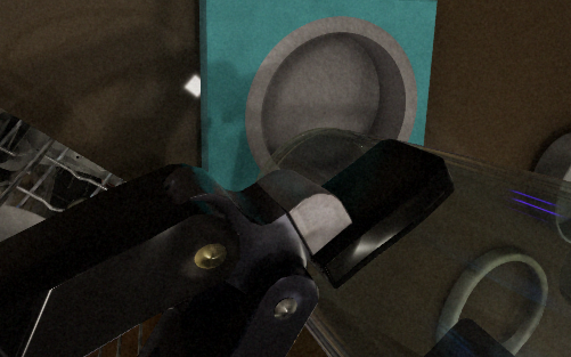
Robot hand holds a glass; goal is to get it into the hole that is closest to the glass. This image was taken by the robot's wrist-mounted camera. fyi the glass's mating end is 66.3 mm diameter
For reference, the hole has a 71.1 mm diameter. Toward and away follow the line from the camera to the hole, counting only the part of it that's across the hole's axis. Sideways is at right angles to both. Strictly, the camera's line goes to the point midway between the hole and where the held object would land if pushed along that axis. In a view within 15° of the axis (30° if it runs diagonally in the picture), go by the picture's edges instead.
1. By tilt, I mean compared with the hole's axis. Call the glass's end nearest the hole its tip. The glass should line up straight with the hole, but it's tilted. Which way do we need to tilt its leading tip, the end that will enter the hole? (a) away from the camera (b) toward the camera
a

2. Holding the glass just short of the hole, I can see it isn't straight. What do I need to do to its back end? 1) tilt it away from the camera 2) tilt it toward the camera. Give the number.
2

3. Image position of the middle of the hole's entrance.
[338, 112]

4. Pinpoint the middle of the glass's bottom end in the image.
[318, 204]

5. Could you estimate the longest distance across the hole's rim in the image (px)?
160

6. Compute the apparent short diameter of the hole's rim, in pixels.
139

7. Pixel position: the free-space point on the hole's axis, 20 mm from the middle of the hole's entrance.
[361, 125]

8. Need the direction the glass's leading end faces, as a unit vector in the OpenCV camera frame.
[-0.52, -0.06, 0.85]

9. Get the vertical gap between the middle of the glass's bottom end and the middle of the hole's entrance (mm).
15

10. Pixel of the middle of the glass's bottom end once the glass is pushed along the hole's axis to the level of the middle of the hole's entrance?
[305, 188]

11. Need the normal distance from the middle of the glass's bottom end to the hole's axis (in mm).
37
